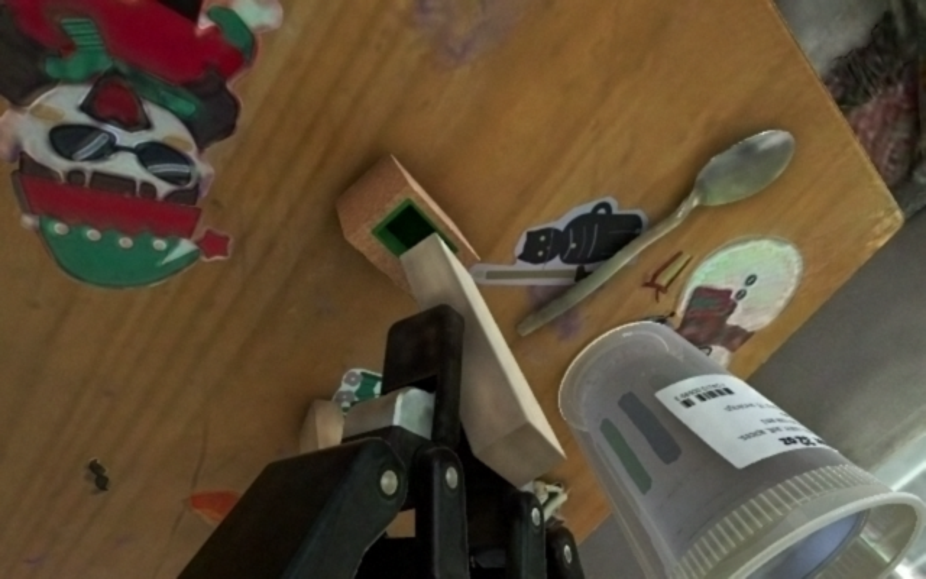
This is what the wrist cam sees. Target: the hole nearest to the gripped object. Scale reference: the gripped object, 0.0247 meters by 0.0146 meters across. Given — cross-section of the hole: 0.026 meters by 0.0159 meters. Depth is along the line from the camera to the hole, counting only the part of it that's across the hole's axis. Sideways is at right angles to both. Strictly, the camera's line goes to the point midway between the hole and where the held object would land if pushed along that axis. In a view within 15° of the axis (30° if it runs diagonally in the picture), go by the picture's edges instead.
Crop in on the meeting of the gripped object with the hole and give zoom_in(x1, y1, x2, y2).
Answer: zoom_in(250, 70, 680, 500)
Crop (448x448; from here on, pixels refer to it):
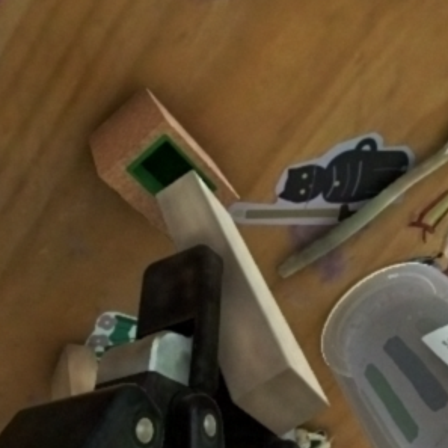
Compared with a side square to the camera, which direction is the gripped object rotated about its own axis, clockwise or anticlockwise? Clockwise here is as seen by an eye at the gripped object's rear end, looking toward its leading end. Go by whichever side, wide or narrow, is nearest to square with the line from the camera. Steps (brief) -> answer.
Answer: Across its leading end, its midline runs from (175, 217) to (212, 192)
Square to the camera, that would run from (173, 214) to (214, 195)
So it's rolled about 12° anticlockwise
Answer: Anticlockwise
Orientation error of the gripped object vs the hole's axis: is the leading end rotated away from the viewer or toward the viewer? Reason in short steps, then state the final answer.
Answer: If it were straight, the gripped object would be seen about 32° from end-on
It's seen about 40° from end-on
Its rear end leans 40 - 32 = 8° away from the viewer, so its leading end points toward the viewer
Answer: Toward
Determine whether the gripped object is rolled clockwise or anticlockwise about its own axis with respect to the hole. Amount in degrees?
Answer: Clockwise, 5°
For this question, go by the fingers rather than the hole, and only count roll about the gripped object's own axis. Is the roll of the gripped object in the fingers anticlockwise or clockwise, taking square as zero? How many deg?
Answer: Clockwise, 6°
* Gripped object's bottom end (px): (193, 205)
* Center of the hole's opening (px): (173, 179)
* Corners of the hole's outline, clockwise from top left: (131, 170), (166, 139), (211, 187), (179, 215)
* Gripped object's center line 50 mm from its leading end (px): (245, 319)
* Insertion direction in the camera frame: [-0.30, -0.51, 0.81]
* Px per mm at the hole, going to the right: 2.8
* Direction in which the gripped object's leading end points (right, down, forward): [-0.30, -0.62, 0.73]
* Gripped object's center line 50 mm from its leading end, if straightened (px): (246, 300)
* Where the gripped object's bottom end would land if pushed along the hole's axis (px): (178, 177)
